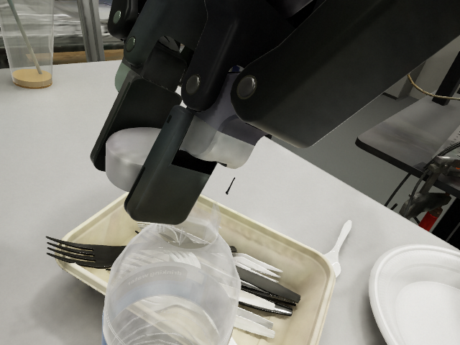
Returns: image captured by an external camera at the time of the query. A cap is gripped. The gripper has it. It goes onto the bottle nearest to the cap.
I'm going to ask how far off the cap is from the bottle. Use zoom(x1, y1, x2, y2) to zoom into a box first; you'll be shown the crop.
zoom(20, 40, 250, 270)
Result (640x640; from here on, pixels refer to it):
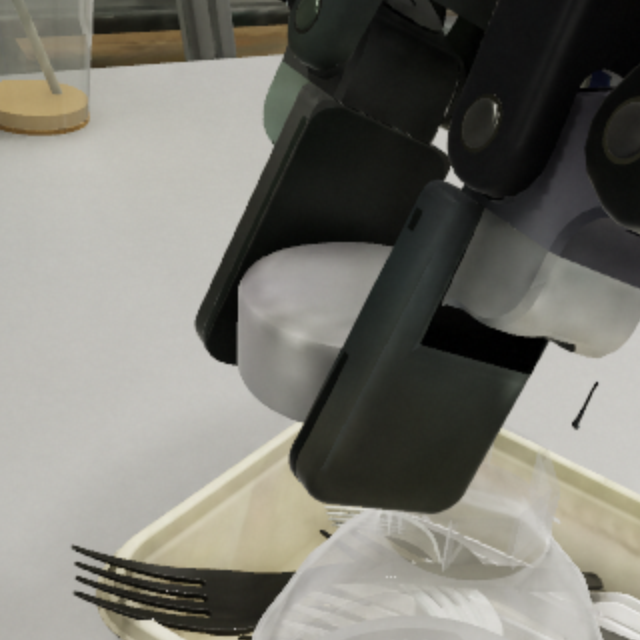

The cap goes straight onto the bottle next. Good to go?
No. Swing the cap's tail end 3° to the near side, pivoting on its bottom. Move the cap 17 mm right and 2 mm to the near side. Then push it straight on.
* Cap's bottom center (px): x=358, y=370
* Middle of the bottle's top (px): x=476, y=468
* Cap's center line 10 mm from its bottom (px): x=363, y=302
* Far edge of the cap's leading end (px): x=372, y=317
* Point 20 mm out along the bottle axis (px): x=499, y=348
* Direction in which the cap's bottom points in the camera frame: [-0.19, 0.85, 0.49]
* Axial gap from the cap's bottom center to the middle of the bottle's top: 12 mm
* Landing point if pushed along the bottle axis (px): x=350, y=444
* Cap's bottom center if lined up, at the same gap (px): x=489, y=396
